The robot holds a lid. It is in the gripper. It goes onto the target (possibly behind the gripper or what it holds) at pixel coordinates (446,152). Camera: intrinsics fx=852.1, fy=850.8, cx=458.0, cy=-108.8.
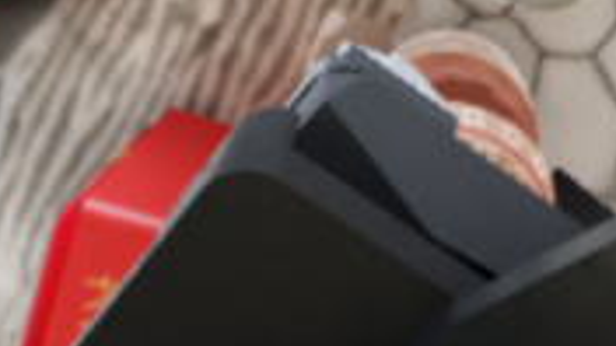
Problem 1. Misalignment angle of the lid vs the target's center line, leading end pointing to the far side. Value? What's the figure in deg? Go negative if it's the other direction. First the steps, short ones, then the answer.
If it were straight, the lid would be seen about 26° from end-on
It's seen about 41° from end-on
Its tail end leans 41 - 26 = 15° to the far side, so its leading end points to the near side
Answer: -15
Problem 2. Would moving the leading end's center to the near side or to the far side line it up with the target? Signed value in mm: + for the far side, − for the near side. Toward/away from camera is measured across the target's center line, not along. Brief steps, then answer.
Leading end at [446, 190], target at [446, 152]
Gap along the axis ≈ 22.7 mm
Pushed straight on, it lands at [448, 146]
Its miss has a component of 6.4 px to the near side
Scale that way ≈ 4.0 px/mm
Offset = 6.4 / 4.0 = 1.6 mm
Answer: 1.6
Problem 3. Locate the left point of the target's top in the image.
[363, 149]
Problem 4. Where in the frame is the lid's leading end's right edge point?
[553, 202]
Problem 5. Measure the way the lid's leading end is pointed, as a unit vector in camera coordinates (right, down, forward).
[0.11, -0.36, 0.93]
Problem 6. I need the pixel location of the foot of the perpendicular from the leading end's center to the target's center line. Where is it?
[443, 197]
